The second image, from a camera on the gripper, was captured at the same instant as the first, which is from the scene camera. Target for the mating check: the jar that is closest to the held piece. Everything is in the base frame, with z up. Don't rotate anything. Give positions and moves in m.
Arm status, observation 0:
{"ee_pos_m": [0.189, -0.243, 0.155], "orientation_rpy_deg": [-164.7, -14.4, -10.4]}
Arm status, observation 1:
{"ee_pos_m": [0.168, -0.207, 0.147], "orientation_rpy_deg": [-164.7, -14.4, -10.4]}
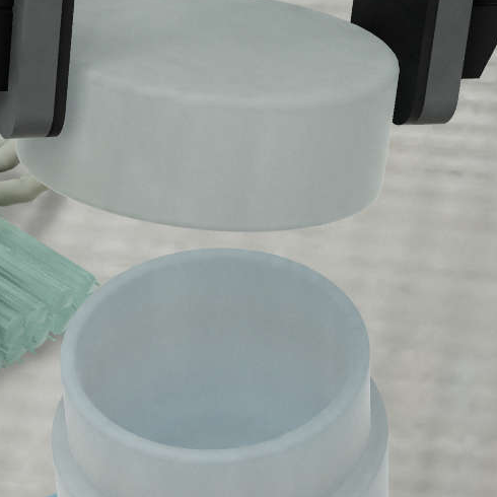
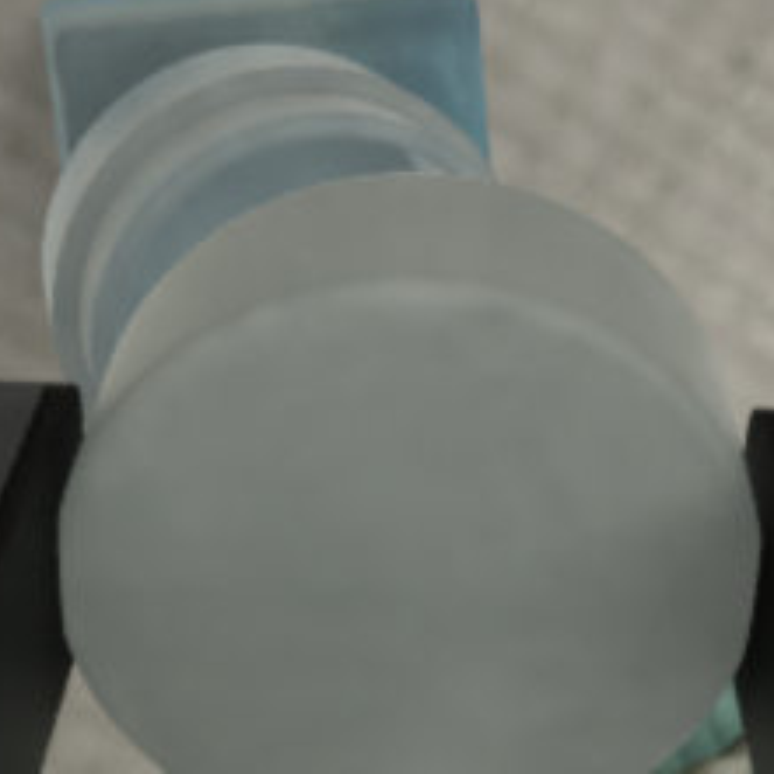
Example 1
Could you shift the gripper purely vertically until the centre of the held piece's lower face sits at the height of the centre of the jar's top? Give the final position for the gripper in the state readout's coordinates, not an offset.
[0.168, -0.207, 0.113]
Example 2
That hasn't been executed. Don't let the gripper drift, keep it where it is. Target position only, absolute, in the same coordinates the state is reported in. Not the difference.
[0.168, -0.207, 0.147]
